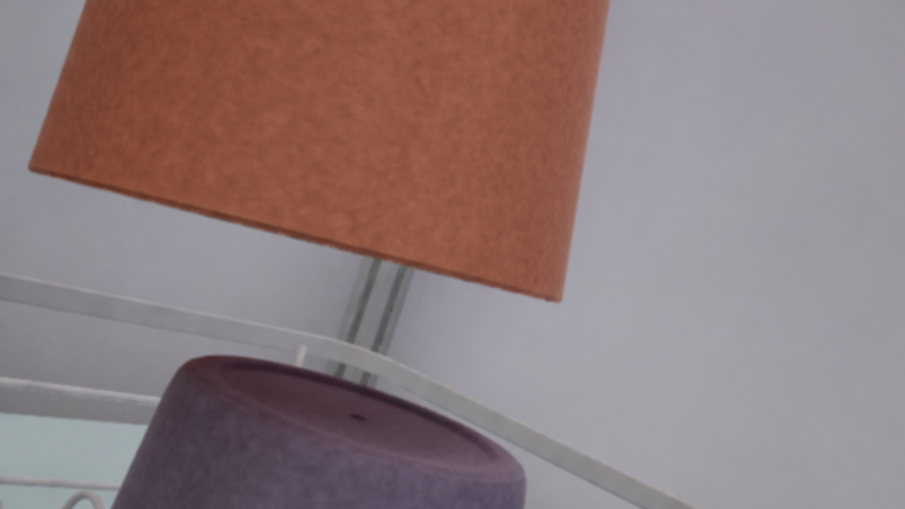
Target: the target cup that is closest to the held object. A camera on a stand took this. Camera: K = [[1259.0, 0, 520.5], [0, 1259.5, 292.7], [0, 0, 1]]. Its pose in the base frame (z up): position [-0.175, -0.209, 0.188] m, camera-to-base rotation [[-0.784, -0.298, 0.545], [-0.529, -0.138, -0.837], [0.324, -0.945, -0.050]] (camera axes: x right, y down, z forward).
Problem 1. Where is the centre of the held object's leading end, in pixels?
(303, 240)
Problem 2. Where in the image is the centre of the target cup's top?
(360, 411)
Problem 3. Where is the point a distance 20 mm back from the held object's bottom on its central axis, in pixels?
(333, 122)
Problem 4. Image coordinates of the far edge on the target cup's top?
(362, 382)
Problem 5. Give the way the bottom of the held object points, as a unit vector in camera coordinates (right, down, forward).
[-0.24, 0.97, 0.00]
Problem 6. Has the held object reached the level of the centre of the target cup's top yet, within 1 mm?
No
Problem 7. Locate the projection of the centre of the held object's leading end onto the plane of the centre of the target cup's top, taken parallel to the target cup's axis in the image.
(258, 377)
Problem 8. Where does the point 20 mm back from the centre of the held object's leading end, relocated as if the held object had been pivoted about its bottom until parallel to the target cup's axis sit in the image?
(342, 124)
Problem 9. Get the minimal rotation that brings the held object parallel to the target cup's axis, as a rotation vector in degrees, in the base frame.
[0, -6, 0]
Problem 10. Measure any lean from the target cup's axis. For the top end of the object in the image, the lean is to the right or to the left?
left
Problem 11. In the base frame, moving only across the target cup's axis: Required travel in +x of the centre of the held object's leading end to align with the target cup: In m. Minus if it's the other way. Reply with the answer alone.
-0.0142
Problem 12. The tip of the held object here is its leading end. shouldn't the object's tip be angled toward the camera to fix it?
no
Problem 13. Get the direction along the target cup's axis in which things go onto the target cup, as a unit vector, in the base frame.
[0.00, 0.00, -1.00]
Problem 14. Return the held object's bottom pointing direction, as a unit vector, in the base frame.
[-0.10, 0.00, -0.99]
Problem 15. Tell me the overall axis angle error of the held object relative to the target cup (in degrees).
5.8
